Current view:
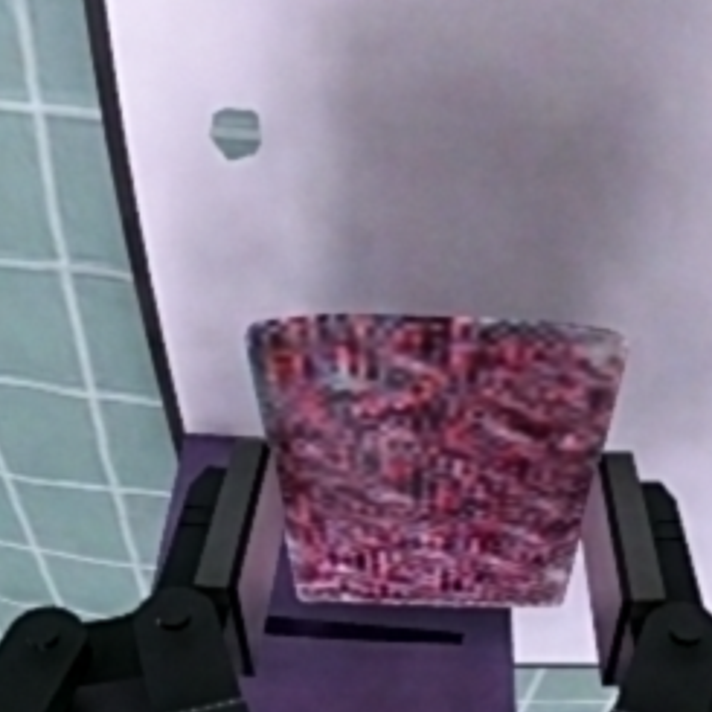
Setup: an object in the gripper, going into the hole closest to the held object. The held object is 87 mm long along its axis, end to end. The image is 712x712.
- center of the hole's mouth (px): (334, 629)
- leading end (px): (430, 604)
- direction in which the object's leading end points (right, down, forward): [-0.06, 0.76, 0.65]
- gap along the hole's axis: 0.019 m
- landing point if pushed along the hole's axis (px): (428, 641)
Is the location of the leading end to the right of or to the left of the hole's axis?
right
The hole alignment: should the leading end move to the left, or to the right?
left
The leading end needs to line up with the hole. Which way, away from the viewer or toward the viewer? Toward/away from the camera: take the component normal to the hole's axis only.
away
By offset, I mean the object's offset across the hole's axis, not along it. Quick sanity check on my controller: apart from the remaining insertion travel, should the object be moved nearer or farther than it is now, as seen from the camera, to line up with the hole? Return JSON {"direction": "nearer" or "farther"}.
{"direction": "farther"}
